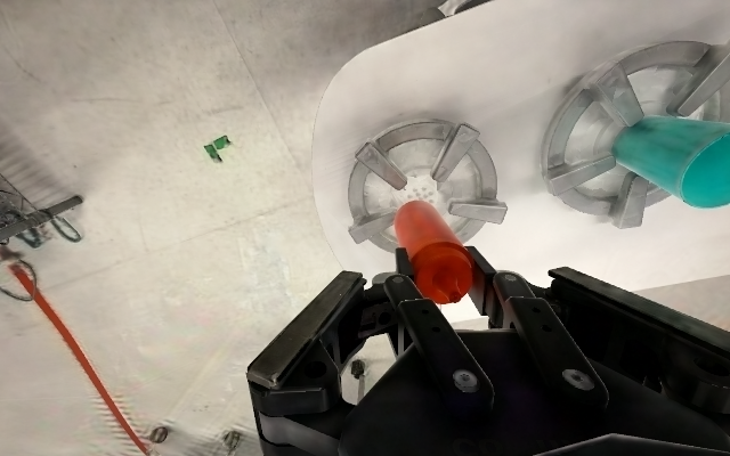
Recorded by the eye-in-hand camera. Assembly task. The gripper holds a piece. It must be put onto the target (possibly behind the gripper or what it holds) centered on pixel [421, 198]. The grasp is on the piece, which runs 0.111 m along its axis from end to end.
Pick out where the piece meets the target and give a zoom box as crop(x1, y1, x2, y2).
crop(270, 110, 570, 410)
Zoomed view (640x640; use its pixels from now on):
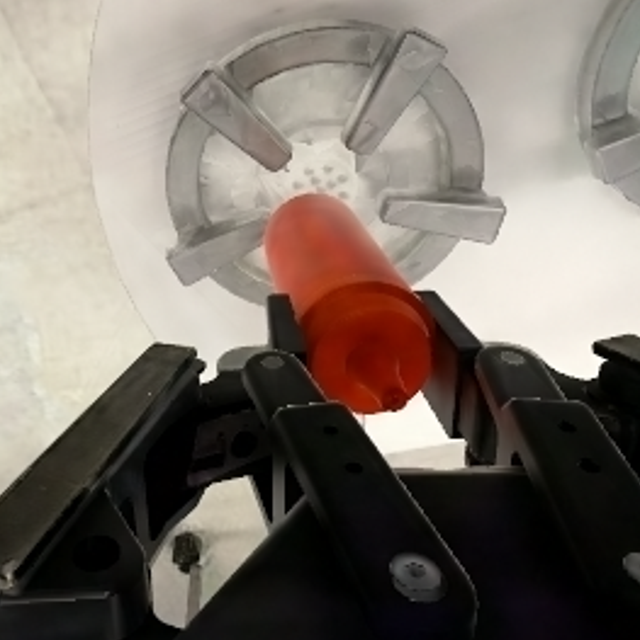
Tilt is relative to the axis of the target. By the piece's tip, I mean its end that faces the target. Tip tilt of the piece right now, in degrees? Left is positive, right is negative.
+5°
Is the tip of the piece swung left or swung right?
It's swung left.
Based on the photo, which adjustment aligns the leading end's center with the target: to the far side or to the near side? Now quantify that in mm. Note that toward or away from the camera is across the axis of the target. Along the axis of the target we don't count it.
1 mm to the near side
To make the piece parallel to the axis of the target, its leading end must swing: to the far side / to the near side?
Near side
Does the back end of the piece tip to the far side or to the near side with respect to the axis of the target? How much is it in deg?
12° to the near side
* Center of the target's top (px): (322, 190)
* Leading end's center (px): (311, 239)
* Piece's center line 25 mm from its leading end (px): (322, 260)
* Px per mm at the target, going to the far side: 2.2
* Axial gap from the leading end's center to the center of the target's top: 37 mm
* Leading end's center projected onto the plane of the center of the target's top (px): (303, 197)
